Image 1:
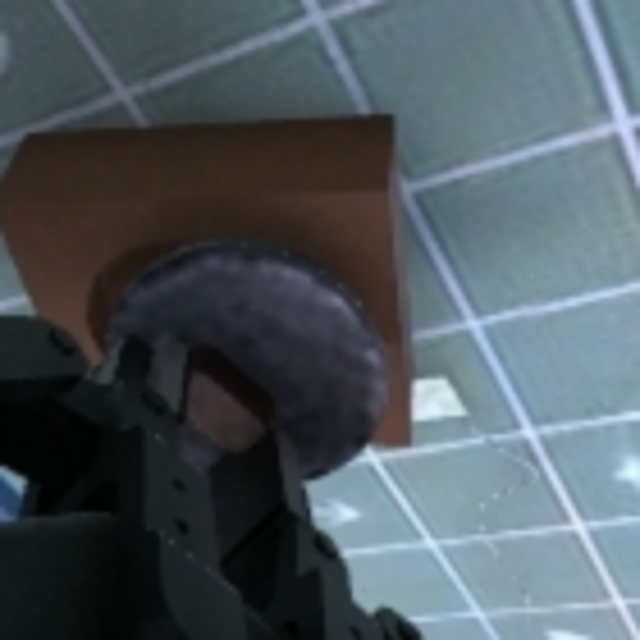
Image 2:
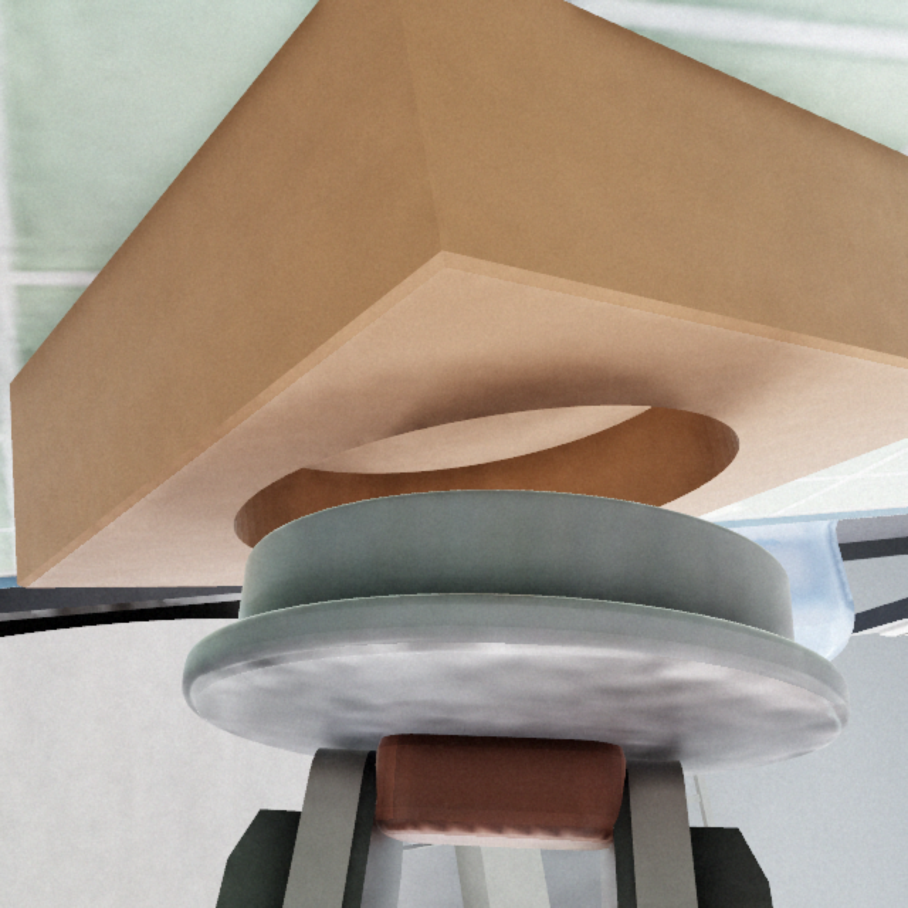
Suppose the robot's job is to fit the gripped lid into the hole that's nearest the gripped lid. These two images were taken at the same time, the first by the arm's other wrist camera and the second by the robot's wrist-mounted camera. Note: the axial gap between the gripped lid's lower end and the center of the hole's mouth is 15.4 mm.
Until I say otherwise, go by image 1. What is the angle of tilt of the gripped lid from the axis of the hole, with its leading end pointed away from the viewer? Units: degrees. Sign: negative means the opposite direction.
12.5
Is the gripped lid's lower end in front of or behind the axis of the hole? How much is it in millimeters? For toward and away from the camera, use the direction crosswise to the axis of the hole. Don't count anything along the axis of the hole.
In front, 18.6 mm
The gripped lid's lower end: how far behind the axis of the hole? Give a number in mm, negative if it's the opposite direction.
-18.6
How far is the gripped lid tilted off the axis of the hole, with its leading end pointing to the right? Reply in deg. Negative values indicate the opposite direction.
5.9
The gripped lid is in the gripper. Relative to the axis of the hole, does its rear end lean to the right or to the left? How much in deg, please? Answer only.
Left, 5.9 degrees
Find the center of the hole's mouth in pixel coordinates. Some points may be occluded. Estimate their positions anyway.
(205, 333)
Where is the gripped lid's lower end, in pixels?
(255, 341)
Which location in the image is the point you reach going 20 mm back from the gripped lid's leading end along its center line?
(234, 397)
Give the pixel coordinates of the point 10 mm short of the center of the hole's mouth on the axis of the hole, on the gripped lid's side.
(197, 364)
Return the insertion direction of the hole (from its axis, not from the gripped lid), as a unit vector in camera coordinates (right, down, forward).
[0.18, -0.67, 0.72]
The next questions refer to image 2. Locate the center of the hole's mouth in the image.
(487, 499)
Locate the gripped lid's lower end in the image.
(513, 591)
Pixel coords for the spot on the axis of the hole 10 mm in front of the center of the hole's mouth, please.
(501, 579)
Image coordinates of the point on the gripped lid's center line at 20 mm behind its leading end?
(507, 804)
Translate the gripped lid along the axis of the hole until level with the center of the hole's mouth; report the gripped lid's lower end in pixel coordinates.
(487, 443)
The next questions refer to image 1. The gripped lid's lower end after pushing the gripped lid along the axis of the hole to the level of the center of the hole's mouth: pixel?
(265, 292)
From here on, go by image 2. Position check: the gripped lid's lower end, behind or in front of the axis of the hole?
In front
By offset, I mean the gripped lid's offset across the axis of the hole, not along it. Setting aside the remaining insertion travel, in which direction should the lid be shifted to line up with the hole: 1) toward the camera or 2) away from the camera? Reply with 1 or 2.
2
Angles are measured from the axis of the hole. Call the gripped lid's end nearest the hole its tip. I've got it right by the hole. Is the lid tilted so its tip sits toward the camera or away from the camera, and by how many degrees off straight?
Tip away from the camera, 8.1°
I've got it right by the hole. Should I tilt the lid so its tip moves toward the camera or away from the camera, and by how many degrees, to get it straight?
Tip toward the camera, 8.1°
